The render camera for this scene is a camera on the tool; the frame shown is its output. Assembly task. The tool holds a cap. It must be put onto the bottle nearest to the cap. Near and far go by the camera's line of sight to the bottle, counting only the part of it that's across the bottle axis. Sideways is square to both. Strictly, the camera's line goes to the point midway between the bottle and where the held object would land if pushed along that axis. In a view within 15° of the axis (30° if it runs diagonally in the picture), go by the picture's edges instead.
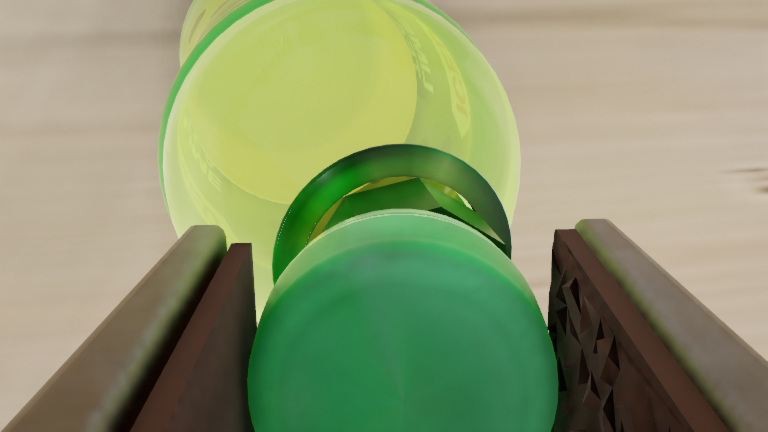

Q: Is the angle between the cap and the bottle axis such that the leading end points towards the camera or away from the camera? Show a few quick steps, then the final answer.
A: Leading end at (400, 337)
10 mm back along its center line: (402, 376)
If it were straight, that would be at (422, 384)
The difference has a component of 15.1 px towards the camera
At about 8.69 px/mm, that's 15.1 / 8.69 = 1.7 mm
Its rear end leans asin(1.7 / 10) = 10° that way, so its leading end points away from the camera
Answer: away
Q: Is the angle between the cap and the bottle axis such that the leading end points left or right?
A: right
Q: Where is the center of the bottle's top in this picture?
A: (419, 306)
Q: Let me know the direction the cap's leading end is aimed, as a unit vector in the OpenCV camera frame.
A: [0.01, -0.24, 0.97]
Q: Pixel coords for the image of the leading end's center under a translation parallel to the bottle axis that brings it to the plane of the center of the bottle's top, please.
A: (388, 309)
